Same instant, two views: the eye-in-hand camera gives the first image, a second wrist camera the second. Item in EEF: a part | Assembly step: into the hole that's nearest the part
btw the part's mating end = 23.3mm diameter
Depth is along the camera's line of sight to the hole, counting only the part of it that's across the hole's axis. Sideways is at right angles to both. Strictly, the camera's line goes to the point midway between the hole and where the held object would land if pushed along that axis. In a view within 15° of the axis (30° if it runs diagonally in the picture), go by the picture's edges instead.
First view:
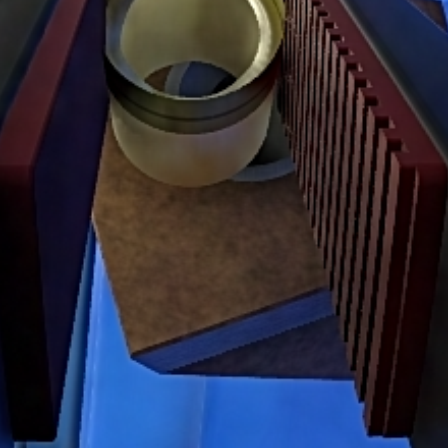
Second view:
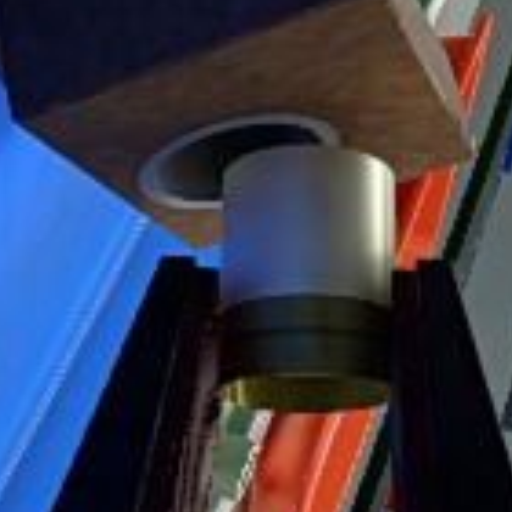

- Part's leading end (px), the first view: (190, 114)
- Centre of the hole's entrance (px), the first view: (253, 92)
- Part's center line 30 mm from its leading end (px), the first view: (190, 13)
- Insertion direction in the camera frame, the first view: [0.25, 0.31, 0.92]
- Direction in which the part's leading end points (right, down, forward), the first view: [0.02, 0.34, 0.94]
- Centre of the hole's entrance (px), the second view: (239, 164)
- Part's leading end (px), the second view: (308, 177)
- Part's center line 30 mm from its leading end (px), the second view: (308, 394)
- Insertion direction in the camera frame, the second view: [-0.22, -0.90, 0.37]
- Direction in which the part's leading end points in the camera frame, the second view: [0.01, -0.94, 0.35]
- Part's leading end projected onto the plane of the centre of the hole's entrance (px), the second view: (297, 135)
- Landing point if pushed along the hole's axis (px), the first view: (200, 130)
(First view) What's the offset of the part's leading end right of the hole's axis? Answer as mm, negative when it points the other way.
-10
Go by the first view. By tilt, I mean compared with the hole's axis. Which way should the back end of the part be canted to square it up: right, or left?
It should be canted left.
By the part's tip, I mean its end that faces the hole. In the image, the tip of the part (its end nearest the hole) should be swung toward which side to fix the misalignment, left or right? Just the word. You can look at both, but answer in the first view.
right
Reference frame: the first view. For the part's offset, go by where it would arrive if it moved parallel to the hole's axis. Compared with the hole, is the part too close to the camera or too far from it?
Too close
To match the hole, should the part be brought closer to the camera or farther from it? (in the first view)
Farther
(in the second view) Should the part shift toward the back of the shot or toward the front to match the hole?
Toward the back
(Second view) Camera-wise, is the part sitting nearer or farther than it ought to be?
nearer
